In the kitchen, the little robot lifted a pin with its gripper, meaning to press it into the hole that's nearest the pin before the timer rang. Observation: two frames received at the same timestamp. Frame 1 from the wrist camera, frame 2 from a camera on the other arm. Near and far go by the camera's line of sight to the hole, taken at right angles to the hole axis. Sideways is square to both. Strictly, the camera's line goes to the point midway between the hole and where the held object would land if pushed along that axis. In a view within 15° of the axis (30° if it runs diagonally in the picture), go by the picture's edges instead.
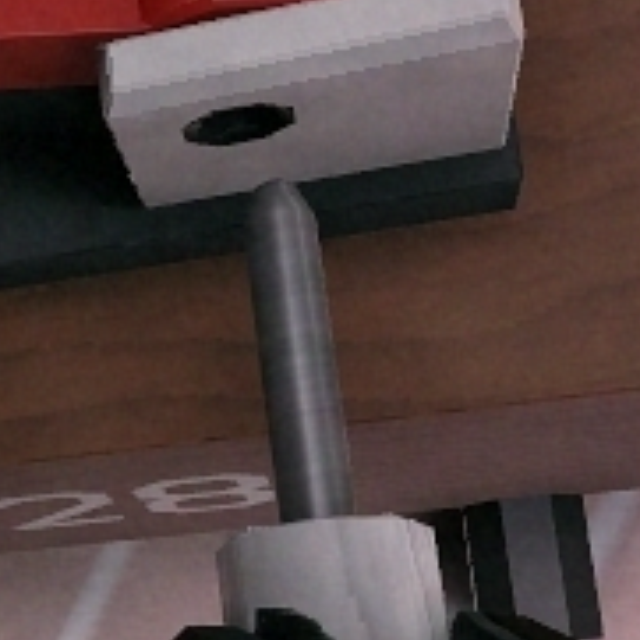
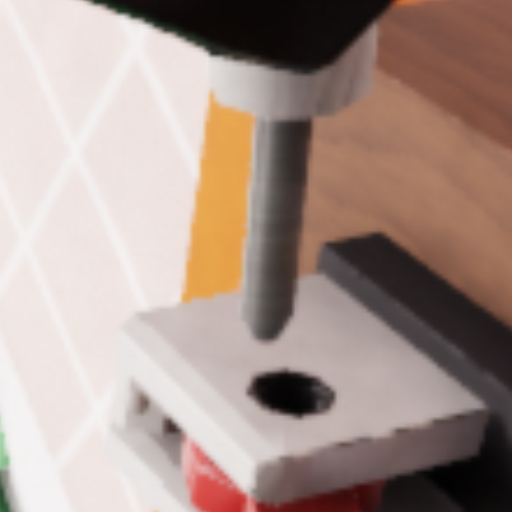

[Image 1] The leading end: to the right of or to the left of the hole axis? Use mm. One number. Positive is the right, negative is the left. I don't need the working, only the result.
+2

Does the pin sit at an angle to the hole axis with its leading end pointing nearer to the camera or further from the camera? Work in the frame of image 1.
Further

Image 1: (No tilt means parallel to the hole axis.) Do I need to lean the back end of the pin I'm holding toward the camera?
No.

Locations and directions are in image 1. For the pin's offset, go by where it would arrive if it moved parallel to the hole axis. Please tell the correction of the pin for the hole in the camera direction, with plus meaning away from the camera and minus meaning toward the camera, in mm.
+3 mm

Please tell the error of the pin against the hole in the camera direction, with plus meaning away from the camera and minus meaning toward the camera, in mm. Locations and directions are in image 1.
-3 mm
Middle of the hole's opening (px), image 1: [237, 124]
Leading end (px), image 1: [273, 184]
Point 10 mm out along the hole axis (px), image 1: [253, 252]
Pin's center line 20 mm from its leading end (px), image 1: [309, 451]
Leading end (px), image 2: [264, 336]
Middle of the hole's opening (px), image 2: [291, 393]
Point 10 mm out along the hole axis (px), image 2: [307, 305]
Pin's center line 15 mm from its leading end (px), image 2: [276, 198]
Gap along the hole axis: 6 mm
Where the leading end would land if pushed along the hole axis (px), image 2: [255, 388]
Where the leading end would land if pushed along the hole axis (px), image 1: [263, 106]
